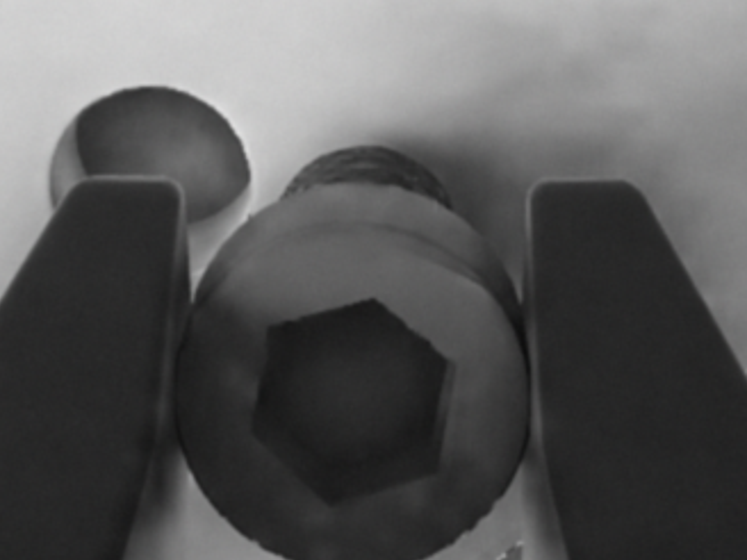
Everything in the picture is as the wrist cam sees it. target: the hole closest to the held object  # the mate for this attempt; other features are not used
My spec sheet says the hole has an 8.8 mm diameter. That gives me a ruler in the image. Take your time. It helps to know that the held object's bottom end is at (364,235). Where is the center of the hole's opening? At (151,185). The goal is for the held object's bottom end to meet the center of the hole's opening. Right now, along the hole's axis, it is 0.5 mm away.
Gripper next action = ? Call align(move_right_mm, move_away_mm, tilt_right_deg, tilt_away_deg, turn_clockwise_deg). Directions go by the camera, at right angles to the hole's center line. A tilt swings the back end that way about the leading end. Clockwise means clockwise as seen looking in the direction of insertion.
align(-9.7, 0.1, 0, 4, 0)
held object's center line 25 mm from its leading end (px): (353,380)
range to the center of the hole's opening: 14.4 cm
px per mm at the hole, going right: 22.5
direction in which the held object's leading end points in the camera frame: [0.04, -0.10, 0.99]
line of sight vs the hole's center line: 16 deg
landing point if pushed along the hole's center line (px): (364,232)
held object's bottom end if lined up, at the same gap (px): (150,188)
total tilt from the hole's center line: 4 deg
